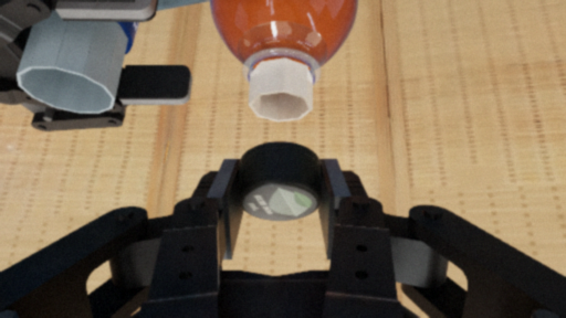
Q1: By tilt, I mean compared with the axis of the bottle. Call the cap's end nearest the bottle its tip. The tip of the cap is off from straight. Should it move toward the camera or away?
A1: toward
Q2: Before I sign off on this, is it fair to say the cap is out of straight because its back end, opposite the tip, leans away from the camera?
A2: No
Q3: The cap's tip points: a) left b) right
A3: a
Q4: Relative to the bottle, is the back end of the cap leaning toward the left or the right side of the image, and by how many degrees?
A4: Toward the right side, 2 degrees
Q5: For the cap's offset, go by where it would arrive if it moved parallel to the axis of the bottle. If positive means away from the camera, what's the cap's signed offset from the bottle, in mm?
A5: +4.0 mm
